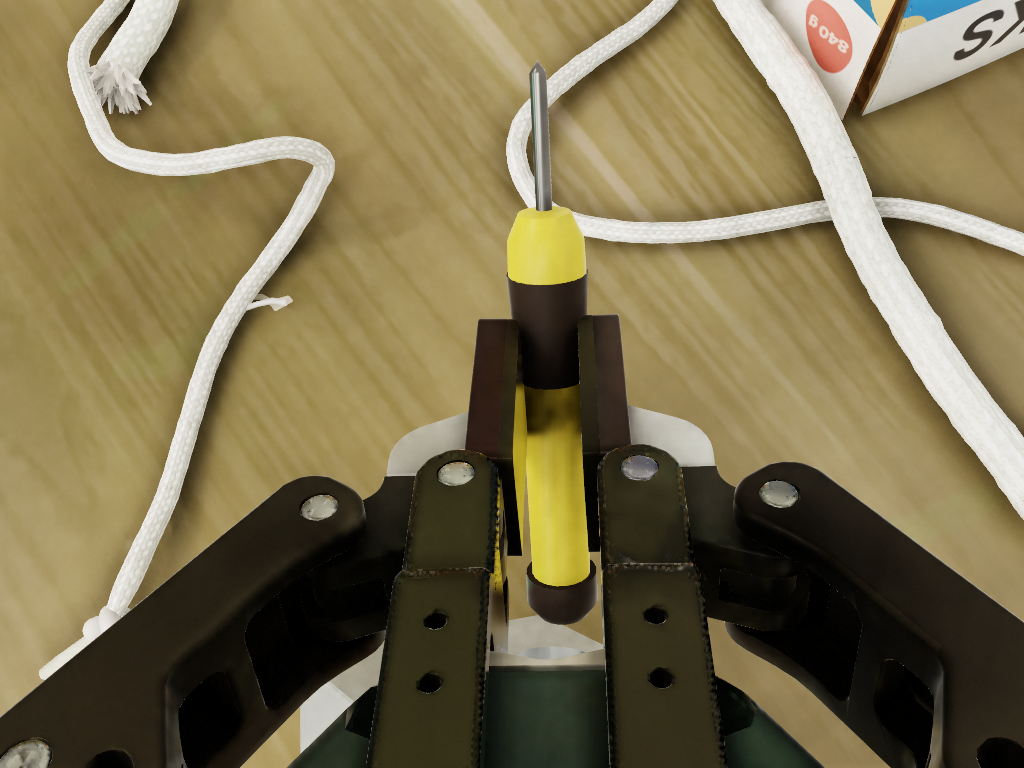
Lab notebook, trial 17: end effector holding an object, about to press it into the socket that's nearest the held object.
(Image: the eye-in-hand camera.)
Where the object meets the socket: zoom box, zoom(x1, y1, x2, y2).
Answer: zoom(340, 320, 760, 740)
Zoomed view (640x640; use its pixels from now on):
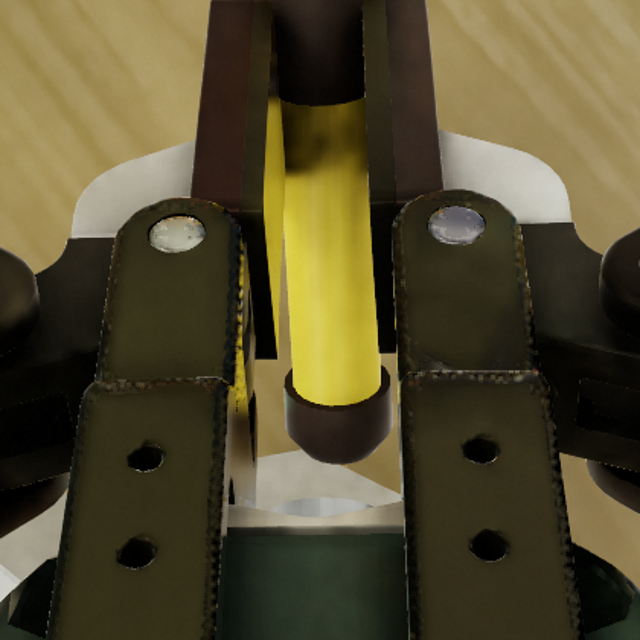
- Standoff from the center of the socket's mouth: 9.3 mm
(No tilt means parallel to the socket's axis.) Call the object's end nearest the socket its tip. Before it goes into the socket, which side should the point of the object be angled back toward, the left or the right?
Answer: It should be angled back toward the left.
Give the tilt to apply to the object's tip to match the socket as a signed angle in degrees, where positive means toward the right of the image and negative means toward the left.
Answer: -3°
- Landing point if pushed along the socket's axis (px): (339, 512)
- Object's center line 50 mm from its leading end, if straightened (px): (346, 54)
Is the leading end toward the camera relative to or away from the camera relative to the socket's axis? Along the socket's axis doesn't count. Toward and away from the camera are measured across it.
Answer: Away
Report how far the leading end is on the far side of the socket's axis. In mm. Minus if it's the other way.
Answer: 2.1
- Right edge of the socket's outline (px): (386, 519)
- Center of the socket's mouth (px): (326, 517)
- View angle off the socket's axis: 70°
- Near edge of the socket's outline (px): (326, 539)
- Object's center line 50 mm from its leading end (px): (323, 82)
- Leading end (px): (340, 441)
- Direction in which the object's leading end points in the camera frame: [0.06, 0.92, 0.38]
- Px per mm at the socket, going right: 7.8
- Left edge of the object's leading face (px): (293, 442)
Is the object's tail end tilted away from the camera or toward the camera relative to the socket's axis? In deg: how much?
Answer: Toward, 17°
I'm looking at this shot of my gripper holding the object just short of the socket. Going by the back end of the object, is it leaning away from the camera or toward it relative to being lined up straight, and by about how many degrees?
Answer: Toward the camera, 17°
